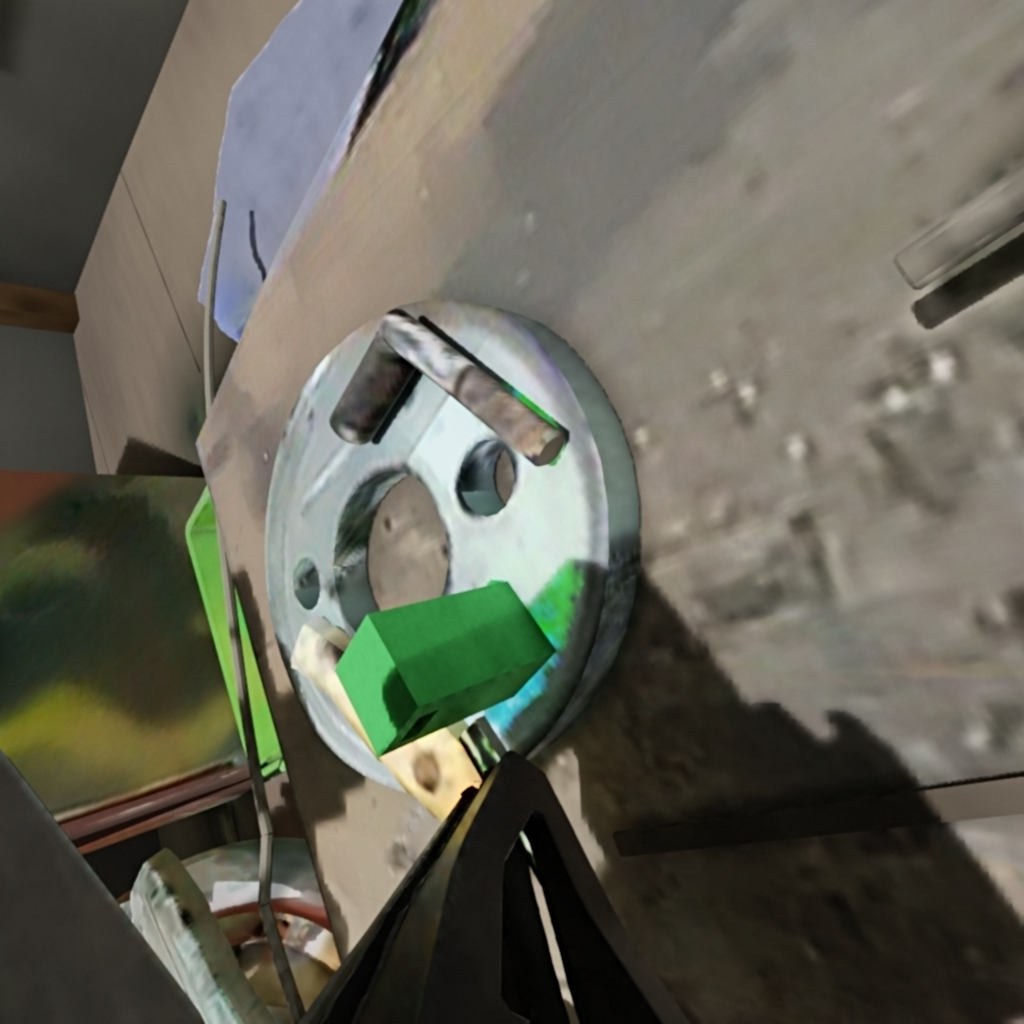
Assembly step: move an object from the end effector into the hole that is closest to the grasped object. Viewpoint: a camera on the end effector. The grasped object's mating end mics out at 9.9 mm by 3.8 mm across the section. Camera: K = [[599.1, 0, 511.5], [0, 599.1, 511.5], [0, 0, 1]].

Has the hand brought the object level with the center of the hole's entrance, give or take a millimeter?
no
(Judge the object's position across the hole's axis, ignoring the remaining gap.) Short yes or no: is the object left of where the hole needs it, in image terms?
No
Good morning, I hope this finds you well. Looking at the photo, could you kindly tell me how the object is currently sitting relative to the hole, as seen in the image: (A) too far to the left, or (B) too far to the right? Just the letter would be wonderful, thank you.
B
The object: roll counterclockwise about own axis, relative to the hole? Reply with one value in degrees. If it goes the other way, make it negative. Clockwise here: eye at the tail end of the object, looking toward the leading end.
0
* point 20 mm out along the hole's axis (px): (462, 806)
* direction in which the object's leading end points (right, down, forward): [-0.55, -0.72, 0.43]
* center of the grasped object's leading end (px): (471, 726)
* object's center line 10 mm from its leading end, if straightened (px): (492, 762)
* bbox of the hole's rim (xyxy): [398, 709, 439, 743]
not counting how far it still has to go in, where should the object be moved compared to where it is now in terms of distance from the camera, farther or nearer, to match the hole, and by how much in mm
nearer, 11.1 mm
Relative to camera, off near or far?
Far
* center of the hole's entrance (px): (418, 726)
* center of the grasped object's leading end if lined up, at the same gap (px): (428, 743)
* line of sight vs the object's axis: 78 degrees
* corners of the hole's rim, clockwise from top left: (419, 717), (439, 709), (418, 734), (398, 743)
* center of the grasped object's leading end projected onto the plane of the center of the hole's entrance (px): (462, 711)
